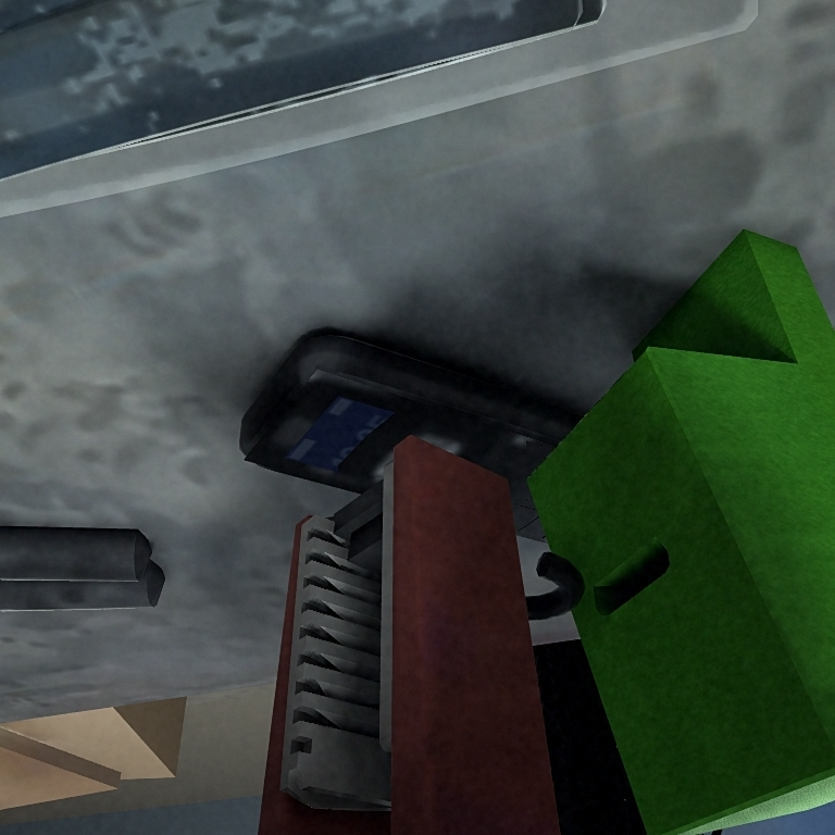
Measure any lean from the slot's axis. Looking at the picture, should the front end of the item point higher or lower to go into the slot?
higher

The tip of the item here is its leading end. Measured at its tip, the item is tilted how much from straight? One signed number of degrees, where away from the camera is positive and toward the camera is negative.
+7°

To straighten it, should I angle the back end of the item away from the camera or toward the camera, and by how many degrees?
Away from the camera, 7 degrees

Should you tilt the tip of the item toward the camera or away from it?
toward

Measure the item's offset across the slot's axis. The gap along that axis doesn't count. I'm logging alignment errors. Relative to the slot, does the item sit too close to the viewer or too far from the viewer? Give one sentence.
It sits too far from the viewer.

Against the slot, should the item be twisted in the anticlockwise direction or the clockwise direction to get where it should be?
anticlockwise

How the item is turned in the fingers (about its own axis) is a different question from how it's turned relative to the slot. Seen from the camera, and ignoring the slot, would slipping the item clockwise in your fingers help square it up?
No

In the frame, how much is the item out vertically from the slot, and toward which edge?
4 mm, toward the bottom edge

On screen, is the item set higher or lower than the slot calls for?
lower

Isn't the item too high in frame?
No
